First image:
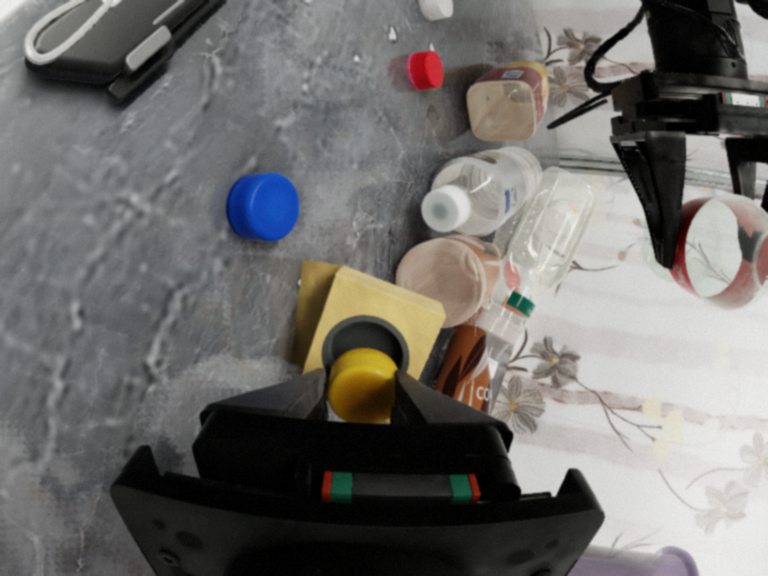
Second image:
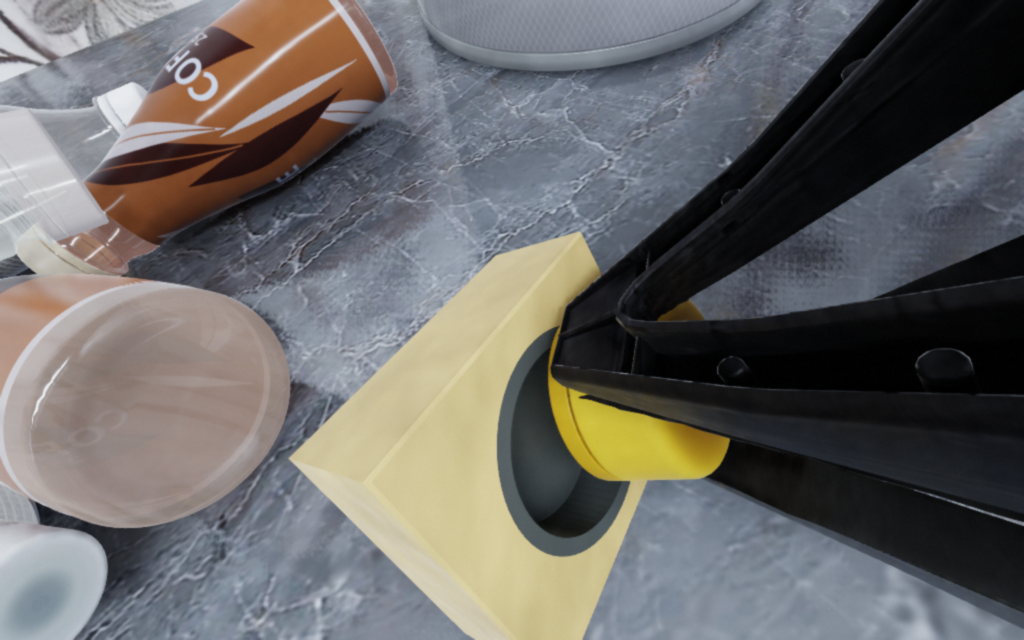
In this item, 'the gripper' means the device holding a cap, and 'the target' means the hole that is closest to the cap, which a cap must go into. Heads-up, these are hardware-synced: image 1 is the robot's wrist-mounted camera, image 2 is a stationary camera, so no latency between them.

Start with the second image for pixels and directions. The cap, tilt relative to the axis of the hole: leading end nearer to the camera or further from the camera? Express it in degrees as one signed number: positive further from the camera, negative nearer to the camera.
1
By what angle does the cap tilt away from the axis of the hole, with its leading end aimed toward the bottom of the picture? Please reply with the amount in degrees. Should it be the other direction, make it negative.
8
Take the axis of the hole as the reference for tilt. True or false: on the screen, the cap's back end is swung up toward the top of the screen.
True
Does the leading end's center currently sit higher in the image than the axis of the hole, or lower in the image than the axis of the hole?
Higher
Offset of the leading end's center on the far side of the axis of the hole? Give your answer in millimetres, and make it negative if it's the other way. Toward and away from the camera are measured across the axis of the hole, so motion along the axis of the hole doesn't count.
3.2
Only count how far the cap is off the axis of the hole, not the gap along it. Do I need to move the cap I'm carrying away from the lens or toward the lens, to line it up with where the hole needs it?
I need to move it toward the lens.
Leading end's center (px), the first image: (364, 378)
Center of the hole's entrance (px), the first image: (365, 357)
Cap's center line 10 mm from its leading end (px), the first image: (364, 390)
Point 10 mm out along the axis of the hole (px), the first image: (362, 366)
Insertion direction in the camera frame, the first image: [0.05, -0.20, 0.98]
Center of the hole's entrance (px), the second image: (578, 435)
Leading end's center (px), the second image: (604, 390)
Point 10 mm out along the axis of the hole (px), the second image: (628, 440)
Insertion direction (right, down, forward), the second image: [-0.70, 0.10, 0.70]
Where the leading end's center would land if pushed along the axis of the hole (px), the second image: (590, 390)
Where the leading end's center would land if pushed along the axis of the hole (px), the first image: (365, 375)
